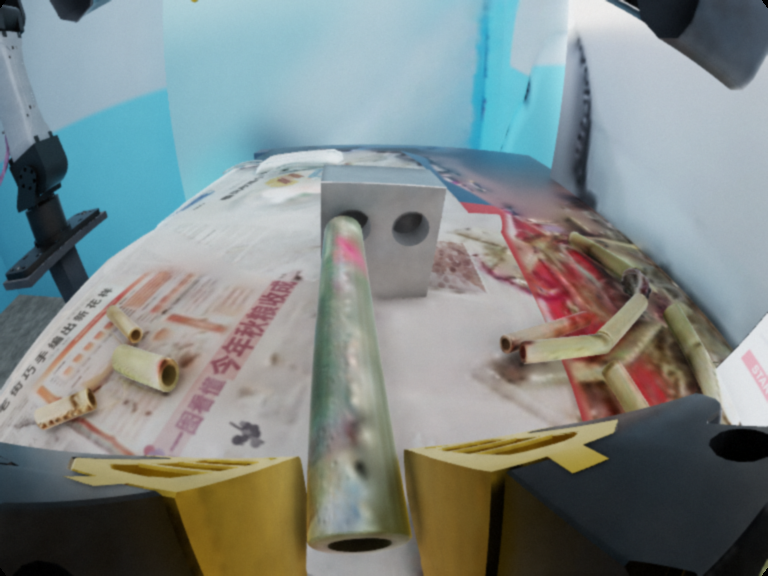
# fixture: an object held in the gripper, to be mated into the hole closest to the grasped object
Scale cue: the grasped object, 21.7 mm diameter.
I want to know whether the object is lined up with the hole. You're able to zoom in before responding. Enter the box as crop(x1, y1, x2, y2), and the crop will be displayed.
crop(270, 160, 430, 320)
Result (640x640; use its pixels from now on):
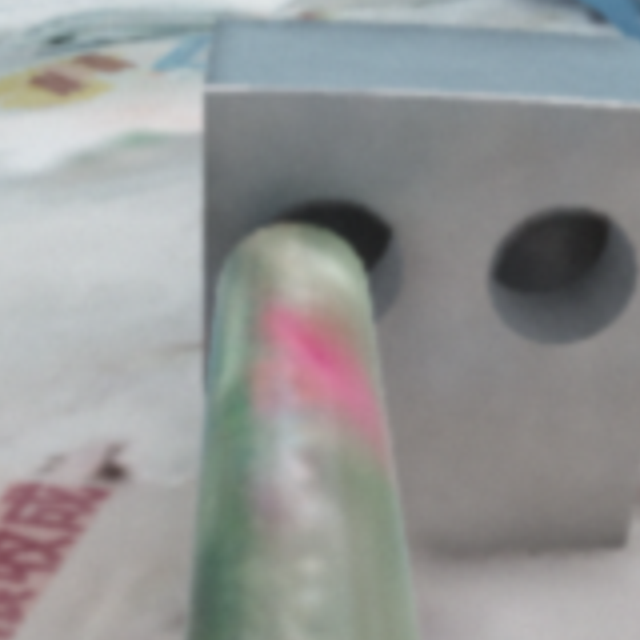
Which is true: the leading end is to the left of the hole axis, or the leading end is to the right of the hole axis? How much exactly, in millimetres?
left, 5.1 mm
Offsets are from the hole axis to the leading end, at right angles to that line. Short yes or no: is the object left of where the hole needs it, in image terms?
Yes
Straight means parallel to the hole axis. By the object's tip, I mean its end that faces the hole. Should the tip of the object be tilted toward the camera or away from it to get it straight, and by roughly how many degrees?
Toward the camera, 3°
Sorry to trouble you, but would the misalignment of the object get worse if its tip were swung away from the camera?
Yes
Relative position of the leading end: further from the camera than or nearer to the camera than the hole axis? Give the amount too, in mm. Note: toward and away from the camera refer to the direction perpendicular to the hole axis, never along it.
further, 0.1 mm
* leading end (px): [292, 291]
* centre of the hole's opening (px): [325, 271]
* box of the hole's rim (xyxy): [247, 198, 404, 340]
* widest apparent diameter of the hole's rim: 157 px
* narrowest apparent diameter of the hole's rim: 141 px
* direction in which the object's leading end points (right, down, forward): [-0.12, -0.53, 0.84]
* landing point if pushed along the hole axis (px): [291, 274]
